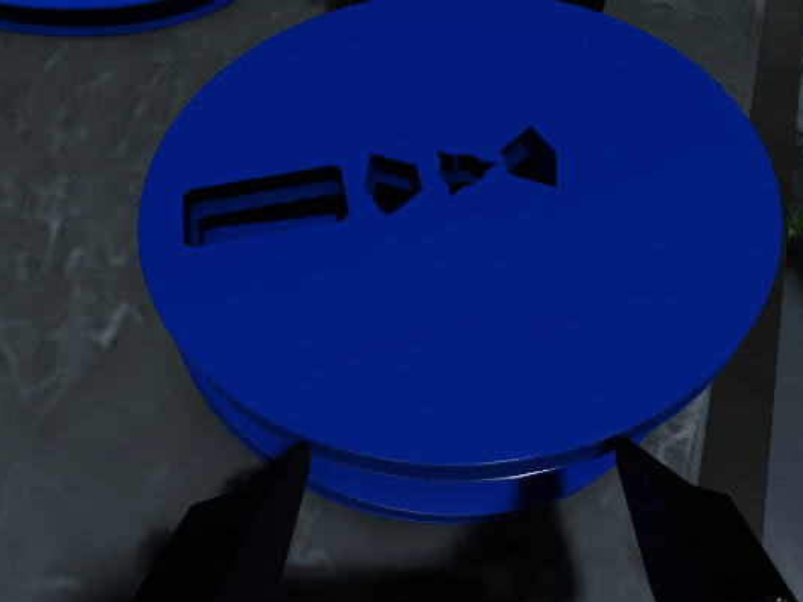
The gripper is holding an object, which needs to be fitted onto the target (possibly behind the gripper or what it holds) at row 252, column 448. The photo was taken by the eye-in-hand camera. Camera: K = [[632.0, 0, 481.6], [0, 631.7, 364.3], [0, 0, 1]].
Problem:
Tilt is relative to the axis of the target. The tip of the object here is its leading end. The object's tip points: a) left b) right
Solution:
b
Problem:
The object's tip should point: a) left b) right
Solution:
a
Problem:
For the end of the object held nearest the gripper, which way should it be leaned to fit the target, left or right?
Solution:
right
